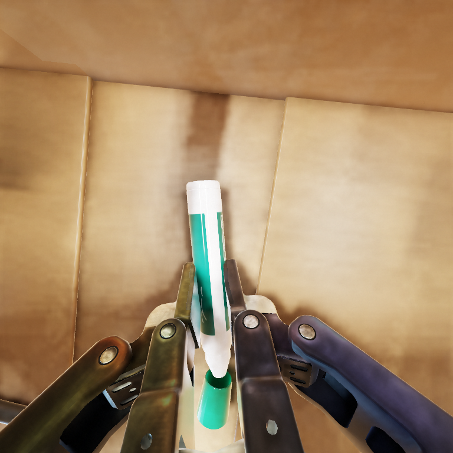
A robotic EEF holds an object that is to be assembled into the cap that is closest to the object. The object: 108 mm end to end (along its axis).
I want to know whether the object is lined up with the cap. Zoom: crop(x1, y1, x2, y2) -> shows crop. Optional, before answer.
crop(160, 270, 300, 410)
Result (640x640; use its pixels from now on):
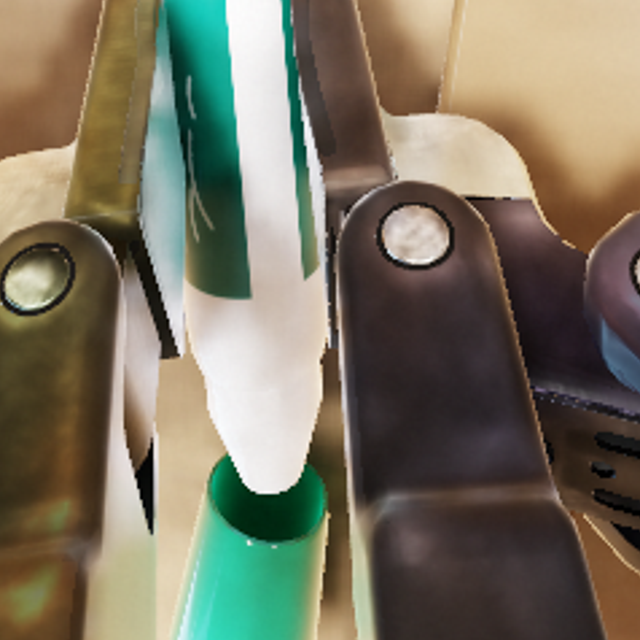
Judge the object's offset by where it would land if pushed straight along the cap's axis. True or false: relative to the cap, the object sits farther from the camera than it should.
False
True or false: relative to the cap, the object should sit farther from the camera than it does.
True
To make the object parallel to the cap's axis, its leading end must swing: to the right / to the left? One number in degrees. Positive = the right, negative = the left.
-13.6
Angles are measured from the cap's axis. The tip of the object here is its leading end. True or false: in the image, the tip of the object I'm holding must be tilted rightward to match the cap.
False
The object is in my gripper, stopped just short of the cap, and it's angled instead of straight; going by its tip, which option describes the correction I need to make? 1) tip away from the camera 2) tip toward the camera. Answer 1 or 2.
2
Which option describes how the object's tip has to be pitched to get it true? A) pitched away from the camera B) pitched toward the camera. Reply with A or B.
B
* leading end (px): (271, 467)
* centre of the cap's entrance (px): (267, 491)
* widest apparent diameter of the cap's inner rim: 115 px
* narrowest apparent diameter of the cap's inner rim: 92 px
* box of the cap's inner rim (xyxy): [211, 446, 324, 542]
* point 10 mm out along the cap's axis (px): (280, 419)
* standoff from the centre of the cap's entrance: 5 mm
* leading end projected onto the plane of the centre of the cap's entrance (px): (265, 502)
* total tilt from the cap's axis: 13.7°
